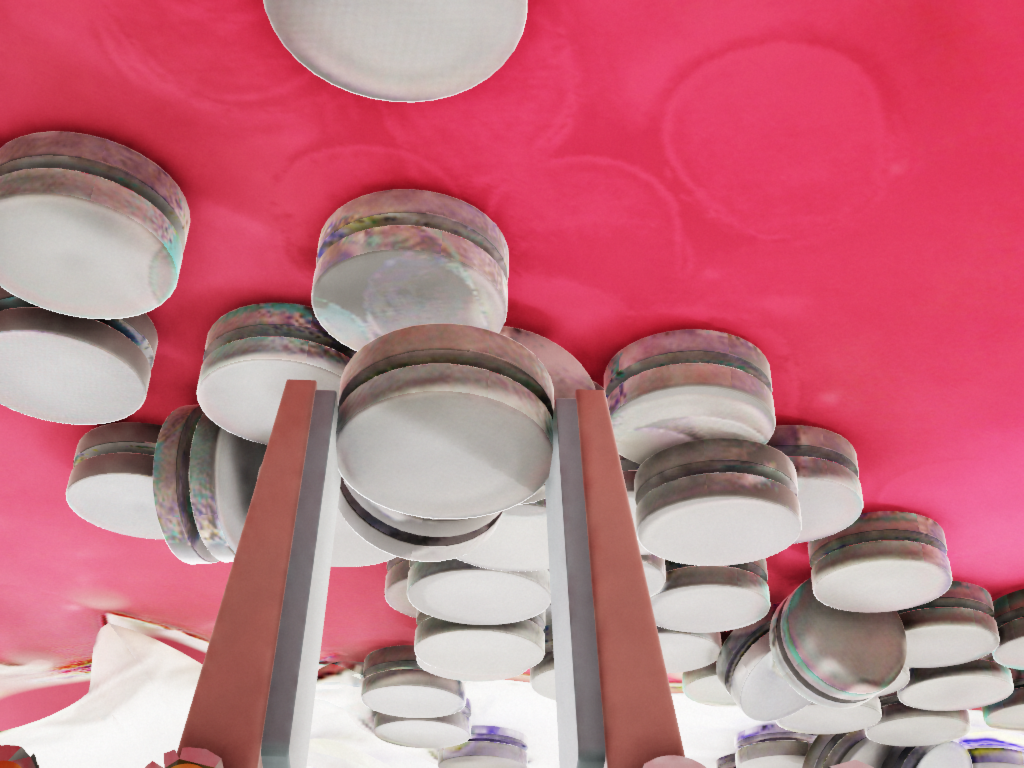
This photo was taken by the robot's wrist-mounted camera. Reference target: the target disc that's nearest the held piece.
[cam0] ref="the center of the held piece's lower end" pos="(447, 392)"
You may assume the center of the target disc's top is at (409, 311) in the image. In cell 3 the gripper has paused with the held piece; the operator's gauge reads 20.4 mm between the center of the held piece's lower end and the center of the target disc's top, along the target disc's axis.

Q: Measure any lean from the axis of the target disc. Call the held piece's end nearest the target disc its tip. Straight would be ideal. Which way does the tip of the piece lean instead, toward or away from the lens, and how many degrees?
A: Away from the lens, 7°

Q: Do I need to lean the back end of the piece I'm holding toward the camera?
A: No.

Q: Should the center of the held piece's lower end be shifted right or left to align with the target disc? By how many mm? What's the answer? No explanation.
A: left, 7.1 mm

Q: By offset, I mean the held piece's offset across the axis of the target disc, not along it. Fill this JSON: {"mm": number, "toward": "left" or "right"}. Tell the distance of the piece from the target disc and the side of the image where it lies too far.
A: {"mm": 7.1, "toward": "right"}

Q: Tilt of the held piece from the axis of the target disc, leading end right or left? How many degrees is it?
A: left, 1°

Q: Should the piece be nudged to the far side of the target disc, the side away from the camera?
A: Yes

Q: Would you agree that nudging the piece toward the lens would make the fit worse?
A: Yes
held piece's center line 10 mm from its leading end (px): (444, 444)
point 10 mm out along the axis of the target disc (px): (405, 360)
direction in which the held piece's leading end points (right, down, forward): [0.00, -0.78, 0.63]
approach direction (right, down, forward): [0.03, -0.84, 0.54]
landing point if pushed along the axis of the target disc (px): (454, 287)
